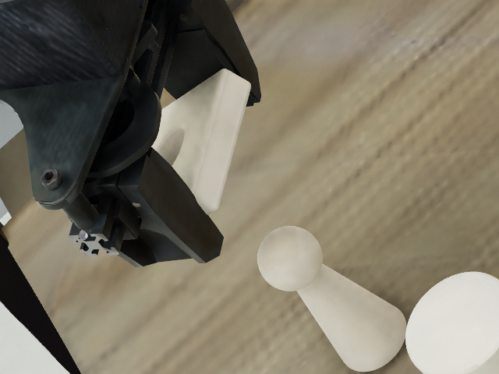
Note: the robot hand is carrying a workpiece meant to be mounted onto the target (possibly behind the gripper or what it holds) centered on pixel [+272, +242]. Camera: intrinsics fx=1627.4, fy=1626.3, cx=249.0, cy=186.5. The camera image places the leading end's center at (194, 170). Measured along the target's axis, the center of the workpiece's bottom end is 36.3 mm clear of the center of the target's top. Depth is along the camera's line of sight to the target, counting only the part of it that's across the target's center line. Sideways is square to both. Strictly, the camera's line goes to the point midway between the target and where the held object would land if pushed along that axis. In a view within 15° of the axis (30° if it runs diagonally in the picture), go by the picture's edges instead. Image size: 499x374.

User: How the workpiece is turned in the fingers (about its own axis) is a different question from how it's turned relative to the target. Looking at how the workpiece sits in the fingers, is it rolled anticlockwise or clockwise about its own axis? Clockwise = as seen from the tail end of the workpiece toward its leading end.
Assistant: Clockwise

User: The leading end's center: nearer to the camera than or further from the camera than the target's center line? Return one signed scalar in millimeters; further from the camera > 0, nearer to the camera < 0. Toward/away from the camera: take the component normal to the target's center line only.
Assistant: 6.1

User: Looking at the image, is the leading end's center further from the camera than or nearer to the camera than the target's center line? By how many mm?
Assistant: Further, 6.1 mm

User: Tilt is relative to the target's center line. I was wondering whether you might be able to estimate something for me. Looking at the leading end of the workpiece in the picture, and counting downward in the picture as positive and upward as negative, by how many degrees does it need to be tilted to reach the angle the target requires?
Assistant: +14°

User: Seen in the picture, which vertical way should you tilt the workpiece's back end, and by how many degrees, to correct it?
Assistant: Up, 14°

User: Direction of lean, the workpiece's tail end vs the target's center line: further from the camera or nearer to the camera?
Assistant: Further

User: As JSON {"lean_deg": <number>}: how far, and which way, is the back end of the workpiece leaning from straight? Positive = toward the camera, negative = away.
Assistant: {"lean_deg": -16}

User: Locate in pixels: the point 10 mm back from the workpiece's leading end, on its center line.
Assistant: (165, 155)

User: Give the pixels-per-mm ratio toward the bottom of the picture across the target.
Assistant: 3.3

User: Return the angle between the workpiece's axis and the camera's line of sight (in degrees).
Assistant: 68°

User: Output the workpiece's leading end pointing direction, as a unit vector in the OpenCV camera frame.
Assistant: [0.80, 0.44, 0.40]

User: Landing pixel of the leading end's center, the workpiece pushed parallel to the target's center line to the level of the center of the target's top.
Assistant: (261, 234)

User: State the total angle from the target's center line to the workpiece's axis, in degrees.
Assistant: 21°
